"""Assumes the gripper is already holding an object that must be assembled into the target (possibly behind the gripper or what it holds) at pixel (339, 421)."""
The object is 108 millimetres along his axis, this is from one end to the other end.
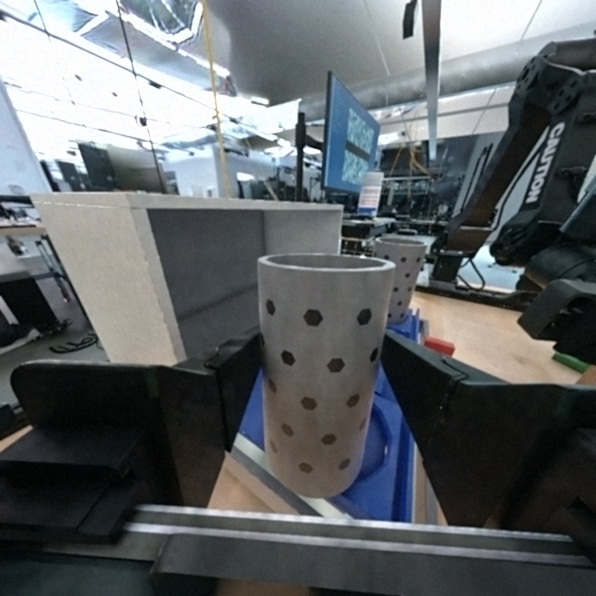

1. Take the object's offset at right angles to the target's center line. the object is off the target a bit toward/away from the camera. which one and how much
toward, 19.1 mm
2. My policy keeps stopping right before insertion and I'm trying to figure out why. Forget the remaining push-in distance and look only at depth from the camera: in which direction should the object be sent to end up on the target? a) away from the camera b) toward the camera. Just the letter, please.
a
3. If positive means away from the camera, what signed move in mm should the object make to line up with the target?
+19.1 mm
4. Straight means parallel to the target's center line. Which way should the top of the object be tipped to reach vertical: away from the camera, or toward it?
toward
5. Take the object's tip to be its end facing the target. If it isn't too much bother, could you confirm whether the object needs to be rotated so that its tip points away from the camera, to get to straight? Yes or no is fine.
Yes
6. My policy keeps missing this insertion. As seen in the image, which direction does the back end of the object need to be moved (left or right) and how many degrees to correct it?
Right, 2.4 degrees
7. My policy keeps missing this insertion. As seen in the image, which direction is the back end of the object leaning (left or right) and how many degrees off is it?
Left, 2.4 degrees
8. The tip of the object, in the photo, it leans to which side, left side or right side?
right
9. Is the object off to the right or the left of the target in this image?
The left
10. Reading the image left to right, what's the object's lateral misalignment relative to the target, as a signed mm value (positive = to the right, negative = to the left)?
-15.0 mm
